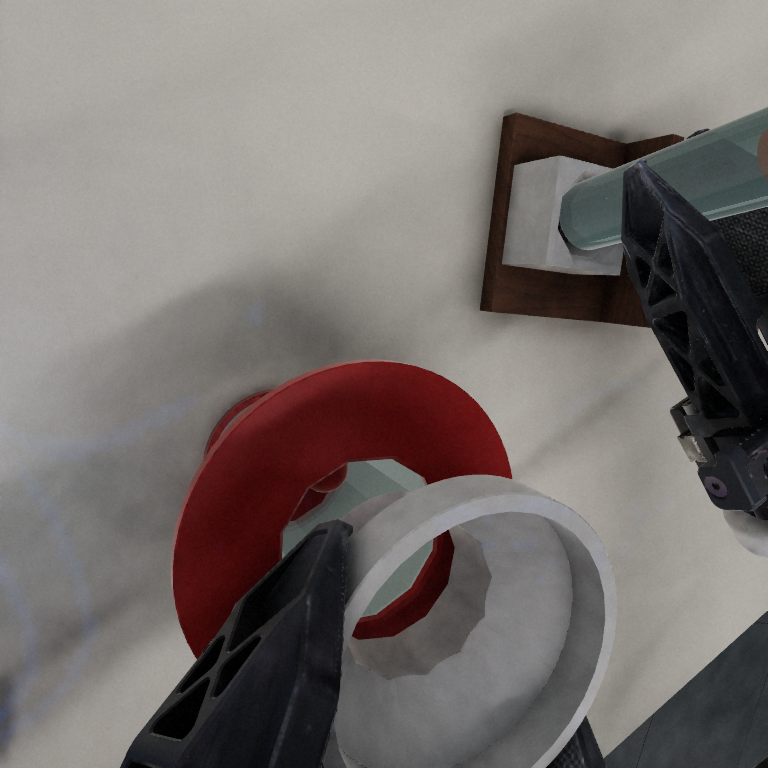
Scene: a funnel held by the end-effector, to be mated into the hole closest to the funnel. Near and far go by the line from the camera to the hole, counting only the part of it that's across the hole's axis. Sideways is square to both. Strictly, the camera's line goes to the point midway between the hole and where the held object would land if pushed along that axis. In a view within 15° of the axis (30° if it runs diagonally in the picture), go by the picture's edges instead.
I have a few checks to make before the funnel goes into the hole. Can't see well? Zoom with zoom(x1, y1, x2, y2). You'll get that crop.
zoom(170, 300, 570, 700)
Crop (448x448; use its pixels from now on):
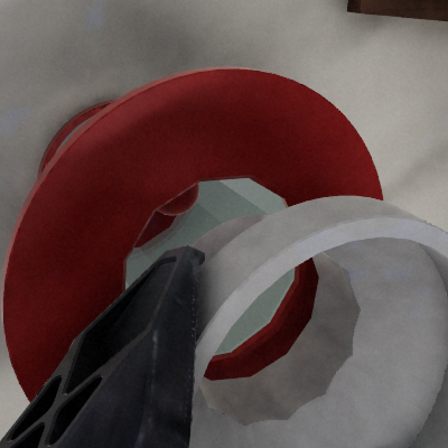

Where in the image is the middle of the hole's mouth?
(220, 275)

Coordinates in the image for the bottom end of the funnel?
(245, 300)

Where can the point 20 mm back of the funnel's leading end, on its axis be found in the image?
(292, 348)

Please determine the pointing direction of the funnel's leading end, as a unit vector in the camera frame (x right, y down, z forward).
[-0.43, -0.17, 0.89]

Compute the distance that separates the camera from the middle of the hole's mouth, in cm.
15.4 cm

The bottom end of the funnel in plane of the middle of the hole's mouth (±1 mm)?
no

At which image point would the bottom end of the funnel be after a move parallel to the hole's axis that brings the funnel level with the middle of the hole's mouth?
(229, 285)

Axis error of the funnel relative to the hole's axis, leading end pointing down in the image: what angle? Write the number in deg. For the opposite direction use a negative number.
-1

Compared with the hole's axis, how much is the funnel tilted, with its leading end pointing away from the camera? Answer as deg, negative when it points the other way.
+1

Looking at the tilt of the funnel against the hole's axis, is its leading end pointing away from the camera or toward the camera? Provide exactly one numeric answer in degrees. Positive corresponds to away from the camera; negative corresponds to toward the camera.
+1

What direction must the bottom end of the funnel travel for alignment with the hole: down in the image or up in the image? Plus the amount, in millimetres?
0.2 mm up

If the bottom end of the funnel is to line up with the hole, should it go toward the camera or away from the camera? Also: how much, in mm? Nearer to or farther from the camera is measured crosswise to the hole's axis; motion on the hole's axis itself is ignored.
3.7 mm toward

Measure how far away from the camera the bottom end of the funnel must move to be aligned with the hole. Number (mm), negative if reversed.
-3.7

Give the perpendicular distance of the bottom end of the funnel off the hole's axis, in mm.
3.7
